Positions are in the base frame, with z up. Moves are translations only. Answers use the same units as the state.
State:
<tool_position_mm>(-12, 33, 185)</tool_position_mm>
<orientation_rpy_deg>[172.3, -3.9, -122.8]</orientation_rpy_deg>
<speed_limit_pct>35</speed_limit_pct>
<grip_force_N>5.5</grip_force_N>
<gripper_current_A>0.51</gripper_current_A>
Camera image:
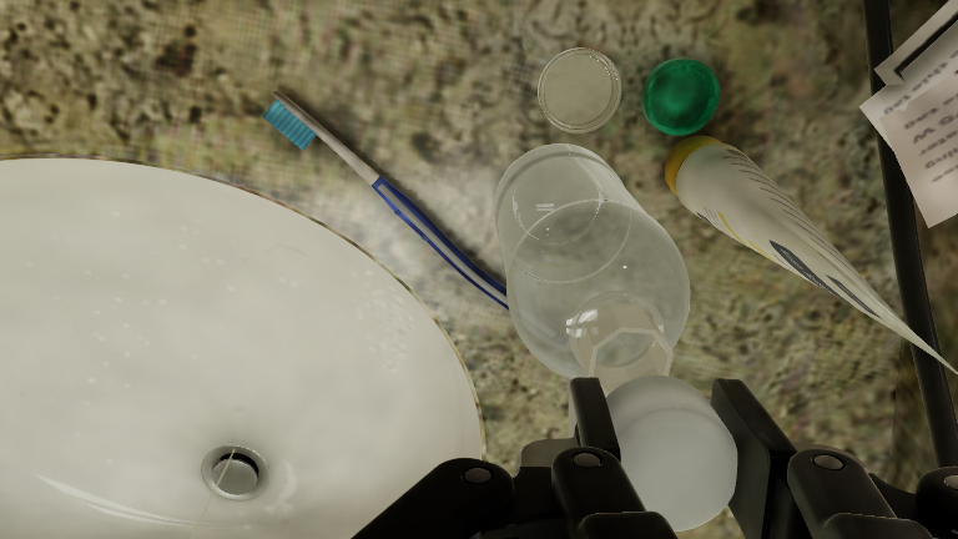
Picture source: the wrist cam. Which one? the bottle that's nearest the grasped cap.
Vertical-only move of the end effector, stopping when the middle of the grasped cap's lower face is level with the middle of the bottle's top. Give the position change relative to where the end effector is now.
(0, 0, -30)

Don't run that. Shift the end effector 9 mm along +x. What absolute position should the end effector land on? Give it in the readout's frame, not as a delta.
(-3, 33, 185)
